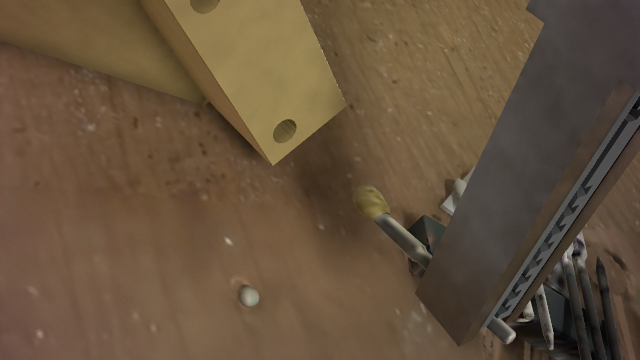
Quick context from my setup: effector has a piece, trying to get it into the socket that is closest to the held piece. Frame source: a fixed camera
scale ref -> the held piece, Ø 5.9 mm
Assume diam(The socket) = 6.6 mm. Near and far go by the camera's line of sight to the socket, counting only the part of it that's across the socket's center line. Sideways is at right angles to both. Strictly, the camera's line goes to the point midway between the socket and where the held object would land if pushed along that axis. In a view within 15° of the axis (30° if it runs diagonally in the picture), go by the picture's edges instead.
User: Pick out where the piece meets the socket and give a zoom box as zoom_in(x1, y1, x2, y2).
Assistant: zoom_in(210, 40, 460, 290)
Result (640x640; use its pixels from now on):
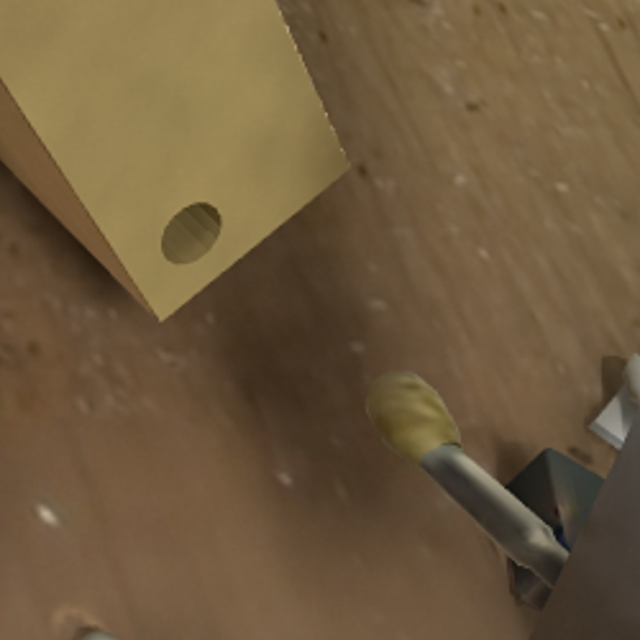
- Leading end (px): (378, 385)
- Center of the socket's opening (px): (191, 234)
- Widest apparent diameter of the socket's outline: 71 px
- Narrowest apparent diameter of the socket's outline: 48 px
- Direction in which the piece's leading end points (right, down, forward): [-0.56, -0.55, 0.62]
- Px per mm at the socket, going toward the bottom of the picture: 10.7
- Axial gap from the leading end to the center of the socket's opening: 27.7 mm
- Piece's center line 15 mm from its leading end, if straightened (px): (493, 492)
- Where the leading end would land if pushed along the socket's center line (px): (199, 219)
